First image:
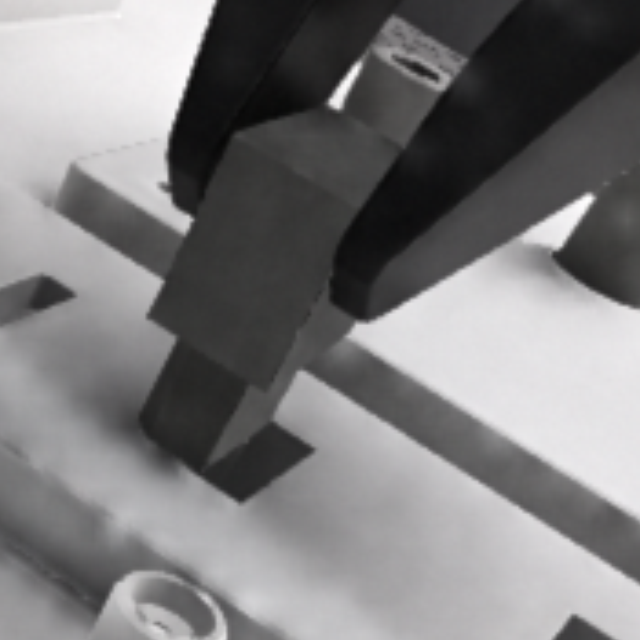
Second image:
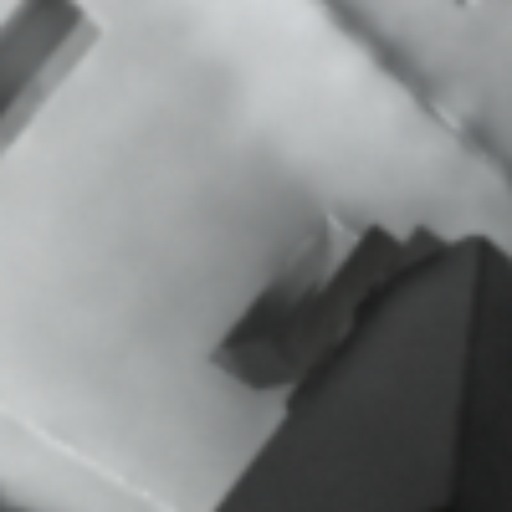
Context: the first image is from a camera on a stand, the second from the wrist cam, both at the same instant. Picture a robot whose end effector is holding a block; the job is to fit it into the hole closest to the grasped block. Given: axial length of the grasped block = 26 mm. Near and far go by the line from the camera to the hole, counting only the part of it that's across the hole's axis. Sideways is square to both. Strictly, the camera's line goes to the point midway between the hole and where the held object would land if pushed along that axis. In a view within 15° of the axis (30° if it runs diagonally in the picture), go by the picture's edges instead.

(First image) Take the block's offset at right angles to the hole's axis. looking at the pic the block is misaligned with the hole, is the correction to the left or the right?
to the right

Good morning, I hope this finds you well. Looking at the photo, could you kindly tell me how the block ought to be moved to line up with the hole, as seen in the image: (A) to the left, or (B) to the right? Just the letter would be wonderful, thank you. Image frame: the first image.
B

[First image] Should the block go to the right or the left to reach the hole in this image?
The right

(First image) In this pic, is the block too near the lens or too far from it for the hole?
Too near
